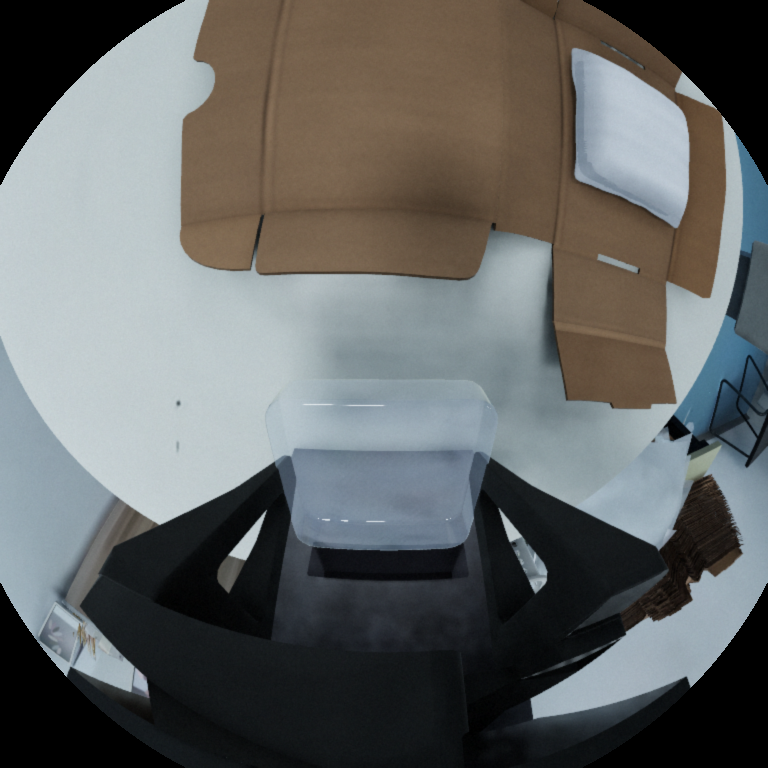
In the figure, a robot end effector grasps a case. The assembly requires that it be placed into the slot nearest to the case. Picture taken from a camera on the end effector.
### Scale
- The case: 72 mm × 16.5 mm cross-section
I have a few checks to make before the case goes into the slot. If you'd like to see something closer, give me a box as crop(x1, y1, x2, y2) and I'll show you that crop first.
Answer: crop(220, 290, 540, 610)
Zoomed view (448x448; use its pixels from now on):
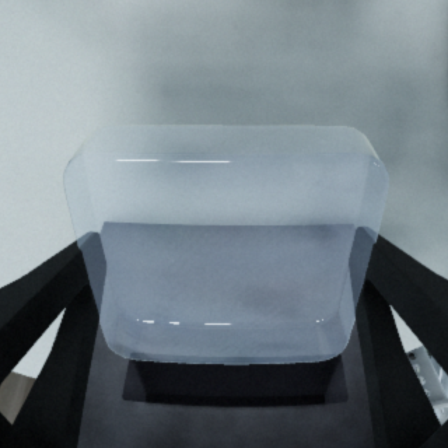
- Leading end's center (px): [226, 344]
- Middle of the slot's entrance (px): [235, 381]
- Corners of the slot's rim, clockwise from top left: [130, 351], [341, 353], [349, 401], [121, 399]
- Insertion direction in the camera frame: [0.01, 0.86, 0.50]
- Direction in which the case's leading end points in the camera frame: [0.00, 0.91, 0.41]
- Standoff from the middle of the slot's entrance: 16.2 mm
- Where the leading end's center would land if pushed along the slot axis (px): [227, 367]
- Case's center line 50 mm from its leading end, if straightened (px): [224, 235]

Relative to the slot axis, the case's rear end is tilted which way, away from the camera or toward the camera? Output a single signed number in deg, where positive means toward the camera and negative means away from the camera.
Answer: -6

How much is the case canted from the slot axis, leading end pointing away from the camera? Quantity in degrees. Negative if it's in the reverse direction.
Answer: -6

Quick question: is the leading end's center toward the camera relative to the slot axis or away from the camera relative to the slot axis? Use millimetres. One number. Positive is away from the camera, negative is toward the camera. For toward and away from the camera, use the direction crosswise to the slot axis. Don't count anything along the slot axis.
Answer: +5.6

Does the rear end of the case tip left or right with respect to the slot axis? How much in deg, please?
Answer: 0°
